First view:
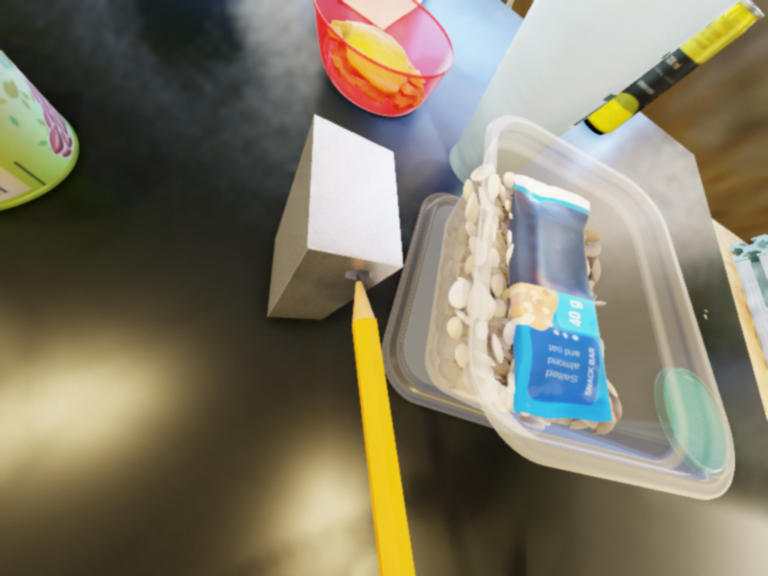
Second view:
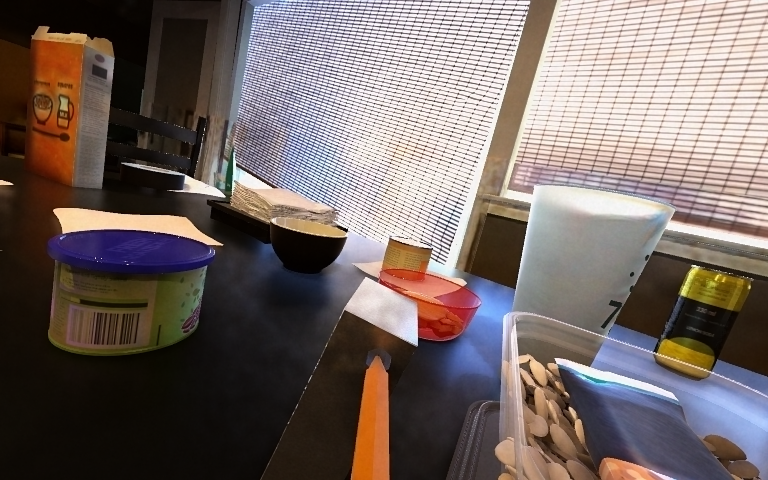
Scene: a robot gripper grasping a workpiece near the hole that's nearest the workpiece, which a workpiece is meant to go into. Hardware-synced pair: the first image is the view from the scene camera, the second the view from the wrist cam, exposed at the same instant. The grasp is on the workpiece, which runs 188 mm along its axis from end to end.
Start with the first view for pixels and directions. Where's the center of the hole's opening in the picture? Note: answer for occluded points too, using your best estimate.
(358, 275)
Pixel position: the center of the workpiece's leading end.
(357, 274)
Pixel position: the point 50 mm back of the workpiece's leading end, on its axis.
(381, 452)
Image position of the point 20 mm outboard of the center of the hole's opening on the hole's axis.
(360, 334)
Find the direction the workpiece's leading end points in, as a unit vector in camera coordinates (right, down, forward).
[-0.16, -0.92, 0.36]
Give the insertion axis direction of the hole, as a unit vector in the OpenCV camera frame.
[-0.05, -0.95, 0.32]
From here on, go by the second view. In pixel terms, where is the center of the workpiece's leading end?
(377, 354)
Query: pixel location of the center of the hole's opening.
(378, 360)
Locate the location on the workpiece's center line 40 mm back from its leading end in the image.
(372, 431)
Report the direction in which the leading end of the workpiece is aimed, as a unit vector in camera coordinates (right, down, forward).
[0.01, -0.07, 1.00]
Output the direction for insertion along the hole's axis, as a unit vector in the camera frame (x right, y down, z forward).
[0.11, -0.12, 0.99]
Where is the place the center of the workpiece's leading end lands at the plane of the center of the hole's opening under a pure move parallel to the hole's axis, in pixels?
(377, 353)
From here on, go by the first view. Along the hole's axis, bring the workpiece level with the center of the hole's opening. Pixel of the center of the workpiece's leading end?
(357, 272)
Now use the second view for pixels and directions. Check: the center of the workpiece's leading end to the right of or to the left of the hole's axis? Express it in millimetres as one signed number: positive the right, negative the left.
-0.9
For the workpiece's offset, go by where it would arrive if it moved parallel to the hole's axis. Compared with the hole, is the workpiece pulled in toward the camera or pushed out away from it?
Pulled in
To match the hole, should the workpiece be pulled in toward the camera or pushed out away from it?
Pushed out
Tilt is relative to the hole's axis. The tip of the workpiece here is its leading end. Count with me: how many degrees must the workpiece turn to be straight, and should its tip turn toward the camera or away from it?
4 degrees, toward the camera.
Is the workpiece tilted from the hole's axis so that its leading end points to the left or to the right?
Left
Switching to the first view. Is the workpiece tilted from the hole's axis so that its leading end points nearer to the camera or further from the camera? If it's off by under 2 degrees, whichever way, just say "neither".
Further
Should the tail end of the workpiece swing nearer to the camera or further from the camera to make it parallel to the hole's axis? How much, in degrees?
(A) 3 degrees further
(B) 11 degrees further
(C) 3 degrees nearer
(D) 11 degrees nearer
A
